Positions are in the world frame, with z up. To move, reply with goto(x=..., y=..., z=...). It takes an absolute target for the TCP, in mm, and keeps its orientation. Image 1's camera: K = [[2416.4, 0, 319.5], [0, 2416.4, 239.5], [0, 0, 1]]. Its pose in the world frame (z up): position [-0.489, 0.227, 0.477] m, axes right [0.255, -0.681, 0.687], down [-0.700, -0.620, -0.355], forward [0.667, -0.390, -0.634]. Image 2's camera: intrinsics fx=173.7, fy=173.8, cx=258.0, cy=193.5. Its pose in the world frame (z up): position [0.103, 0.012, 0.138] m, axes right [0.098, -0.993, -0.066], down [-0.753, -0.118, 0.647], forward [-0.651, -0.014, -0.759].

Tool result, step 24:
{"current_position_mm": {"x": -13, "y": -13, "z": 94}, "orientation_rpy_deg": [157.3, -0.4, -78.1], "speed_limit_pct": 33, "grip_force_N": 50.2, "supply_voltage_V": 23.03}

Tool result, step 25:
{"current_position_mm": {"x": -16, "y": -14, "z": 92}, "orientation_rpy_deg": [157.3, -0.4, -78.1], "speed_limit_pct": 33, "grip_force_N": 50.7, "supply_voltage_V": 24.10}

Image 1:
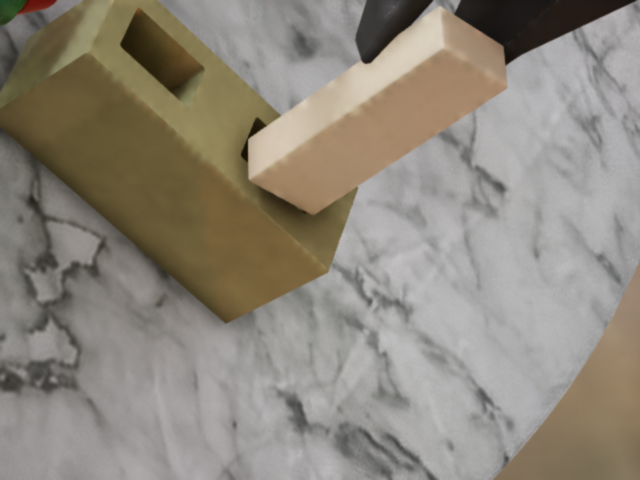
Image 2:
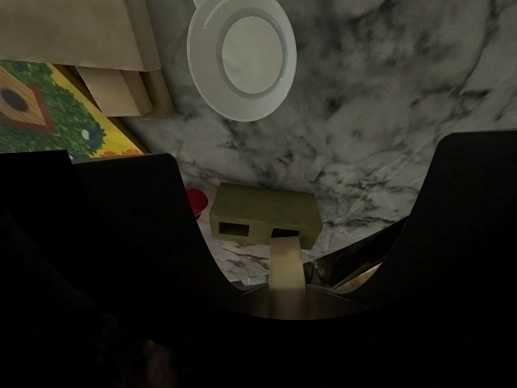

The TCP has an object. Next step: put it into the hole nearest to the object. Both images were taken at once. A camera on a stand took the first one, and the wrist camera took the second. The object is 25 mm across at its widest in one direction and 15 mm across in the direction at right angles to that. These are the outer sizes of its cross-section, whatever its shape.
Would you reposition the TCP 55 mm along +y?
goto(x=-16, y=41, z=92)
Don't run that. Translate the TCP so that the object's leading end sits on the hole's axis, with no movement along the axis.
goto(x=-9, y=-14, z=92)
